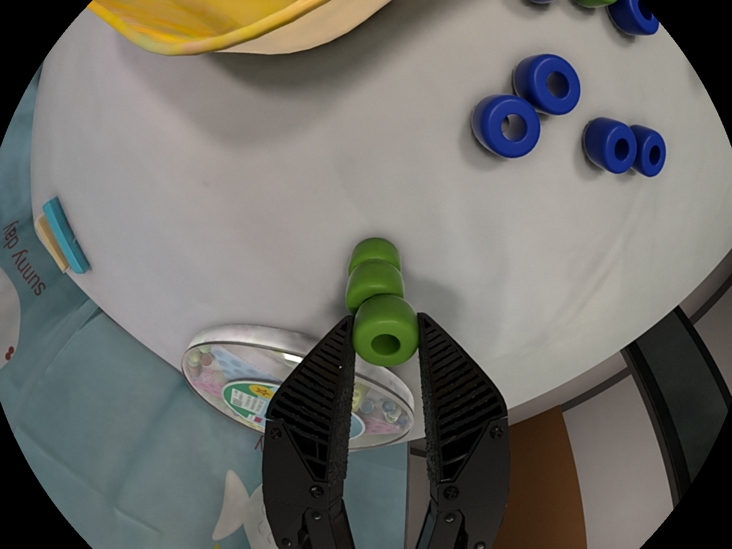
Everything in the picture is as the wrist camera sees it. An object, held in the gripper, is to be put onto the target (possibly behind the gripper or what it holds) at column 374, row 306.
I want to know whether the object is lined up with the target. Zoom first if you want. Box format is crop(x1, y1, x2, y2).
crop(270, 210, 420, 360)
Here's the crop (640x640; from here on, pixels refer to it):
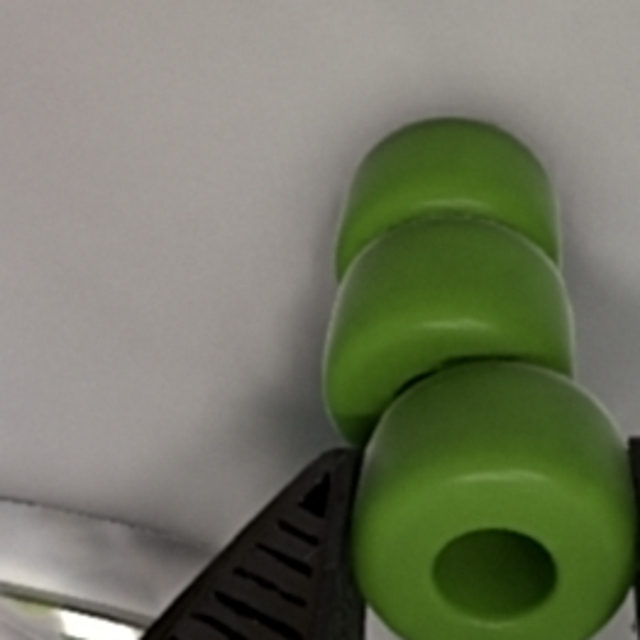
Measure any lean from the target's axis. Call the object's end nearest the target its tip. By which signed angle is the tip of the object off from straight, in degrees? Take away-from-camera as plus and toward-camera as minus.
+11.7°
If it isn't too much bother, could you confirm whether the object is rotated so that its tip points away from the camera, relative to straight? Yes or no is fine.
Yes
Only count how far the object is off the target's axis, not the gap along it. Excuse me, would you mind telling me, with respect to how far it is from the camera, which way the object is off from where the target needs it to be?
Too far from the camera
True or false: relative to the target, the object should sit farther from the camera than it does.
False
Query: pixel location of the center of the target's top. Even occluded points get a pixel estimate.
[446, 412]
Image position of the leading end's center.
[497, 460]
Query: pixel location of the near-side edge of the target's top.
[449, 320]
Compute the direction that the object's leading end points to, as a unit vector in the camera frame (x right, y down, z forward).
[0.08, -0.44, 0.89]
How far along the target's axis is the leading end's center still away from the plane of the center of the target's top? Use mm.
3.6 mm
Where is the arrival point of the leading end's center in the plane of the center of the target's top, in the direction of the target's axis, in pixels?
[498, 436]
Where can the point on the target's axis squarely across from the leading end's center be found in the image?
[444, 436]
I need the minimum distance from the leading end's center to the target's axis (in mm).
6.6 mm
